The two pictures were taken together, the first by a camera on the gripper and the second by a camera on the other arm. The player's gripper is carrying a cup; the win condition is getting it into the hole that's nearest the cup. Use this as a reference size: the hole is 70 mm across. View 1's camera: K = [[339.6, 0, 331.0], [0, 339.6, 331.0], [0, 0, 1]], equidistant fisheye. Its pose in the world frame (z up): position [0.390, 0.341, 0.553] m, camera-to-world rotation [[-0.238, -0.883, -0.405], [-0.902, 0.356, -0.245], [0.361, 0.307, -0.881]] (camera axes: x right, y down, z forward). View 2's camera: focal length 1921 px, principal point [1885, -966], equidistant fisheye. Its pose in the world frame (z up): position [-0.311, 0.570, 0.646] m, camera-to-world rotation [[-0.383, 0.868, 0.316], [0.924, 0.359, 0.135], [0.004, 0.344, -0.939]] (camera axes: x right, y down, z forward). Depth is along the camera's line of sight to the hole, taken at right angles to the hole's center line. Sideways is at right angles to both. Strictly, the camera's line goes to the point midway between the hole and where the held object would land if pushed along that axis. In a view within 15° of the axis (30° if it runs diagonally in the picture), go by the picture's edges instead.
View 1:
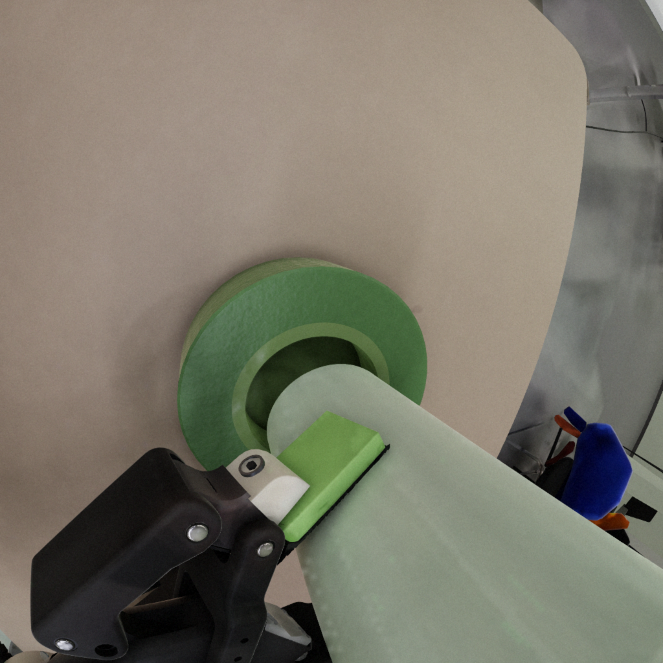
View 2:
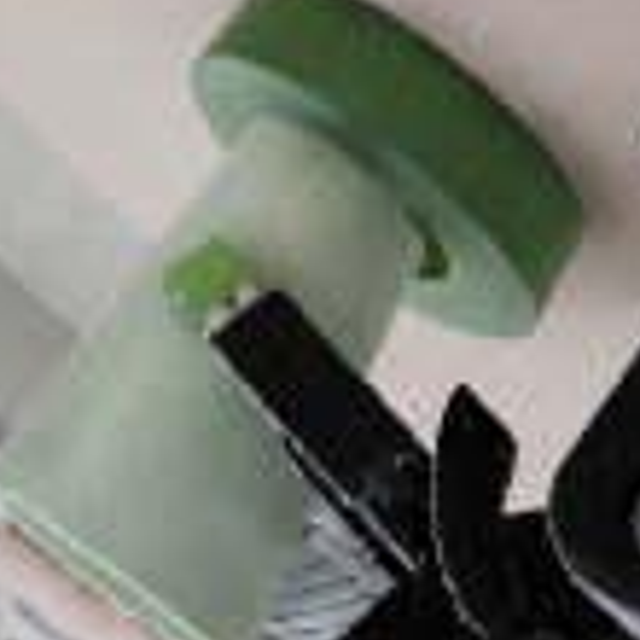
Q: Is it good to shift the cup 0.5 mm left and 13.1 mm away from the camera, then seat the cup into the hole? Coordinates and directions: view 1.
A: No. That move goes the wrong way. Move the cup 0.5 mm left and 13.1 mm towards the camera. Then slide it straight in.
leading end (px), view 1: [329, 421]
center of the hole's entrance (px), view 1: [316, 403]
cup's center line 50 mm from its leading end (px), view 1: [373, 484]
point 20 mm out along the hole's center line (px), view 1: [330, 424]
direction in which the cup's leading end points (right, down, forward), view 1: [-0.35, -0.30, 0.89]
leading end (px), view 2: [339, 187]
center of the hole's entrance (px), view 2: [357, 207]
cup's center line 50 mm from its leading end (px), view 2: [266, 305]
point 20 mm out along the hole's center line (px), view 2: [328, 253]
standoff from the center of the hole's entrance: 1.7 mm
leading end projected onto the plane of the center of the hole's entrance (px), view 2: [342, 183]
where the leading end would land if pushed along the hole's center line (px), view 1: [328, 419]
